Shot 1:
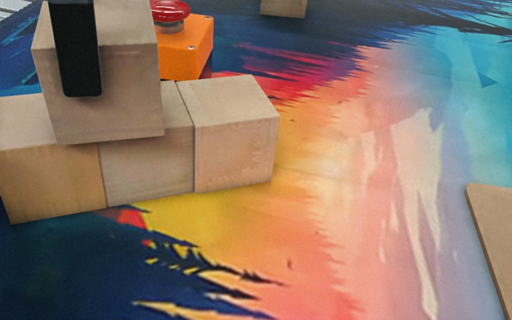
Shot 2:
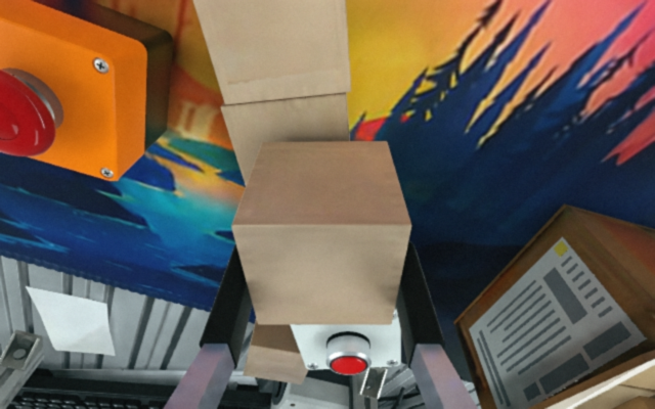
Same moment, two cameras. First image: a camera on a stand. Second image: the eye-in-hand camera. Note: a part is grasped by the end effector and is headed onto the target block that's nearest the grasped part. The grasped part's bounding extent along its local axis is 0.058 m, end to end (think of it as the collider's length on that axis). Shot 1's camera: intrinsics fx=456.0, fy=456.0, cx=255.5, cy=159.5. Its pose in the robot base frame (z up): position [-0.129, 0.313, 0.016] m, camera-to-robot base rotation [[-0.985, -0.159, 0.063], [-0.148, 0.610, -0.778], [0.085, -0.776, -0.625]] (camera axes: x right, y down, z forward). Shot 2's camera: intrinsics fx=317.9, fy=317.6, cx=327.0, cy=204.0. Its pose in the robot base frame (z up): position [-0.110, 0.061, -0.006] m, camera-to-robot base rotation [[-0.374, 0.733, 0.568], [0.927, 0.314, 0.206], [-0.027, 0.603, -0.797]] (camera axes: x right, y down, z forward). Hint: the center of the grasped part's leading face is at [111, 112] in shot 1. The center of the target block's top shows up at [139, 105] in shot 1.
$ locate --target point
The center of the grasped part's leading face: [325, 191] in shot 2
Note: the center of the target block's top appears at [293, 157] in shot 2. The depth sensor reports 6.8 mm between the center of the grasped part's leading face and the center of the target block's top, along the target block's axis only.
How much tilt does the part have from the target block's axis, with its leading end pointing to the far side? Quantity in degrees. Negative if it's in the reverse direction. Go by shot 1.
1
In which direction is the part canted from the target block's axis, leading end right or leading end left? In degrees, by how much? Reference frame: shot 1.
right, 1°
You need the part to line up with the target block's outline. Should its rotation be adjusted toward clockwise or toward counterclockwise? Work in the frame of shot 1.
It should be adjusted toward counterclockwise.
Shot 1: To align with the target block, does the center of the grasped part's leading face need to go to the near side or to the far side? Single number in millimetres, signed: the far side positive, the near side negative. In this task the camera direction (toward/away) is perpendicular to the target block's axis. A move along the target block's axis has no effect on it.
16
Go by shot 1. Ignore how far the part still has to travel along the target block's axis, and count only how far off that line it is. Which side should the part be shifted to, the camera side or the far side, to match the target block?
The far side, 16 mm.
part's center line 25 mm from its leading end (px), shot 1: [105, 76]
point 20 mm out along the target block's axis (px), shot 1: [136, 78]
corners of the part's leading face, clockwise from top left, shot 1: [63, 90], [156, 84], [164, 136], [56, 146]
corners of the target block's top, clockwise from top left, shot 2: [218, 106], [346, 92], [354, 199], [251, 207]
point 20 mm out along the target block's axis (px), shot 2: [288, 178]
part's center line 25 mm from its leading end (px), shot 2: [324, 223]
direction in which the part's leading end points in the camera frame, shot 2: [0.01, -0.62, 0.78]
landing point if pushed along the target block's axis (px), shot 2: [325, 184]
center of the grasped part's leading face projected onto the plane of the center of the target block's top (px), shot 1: [112, 121]
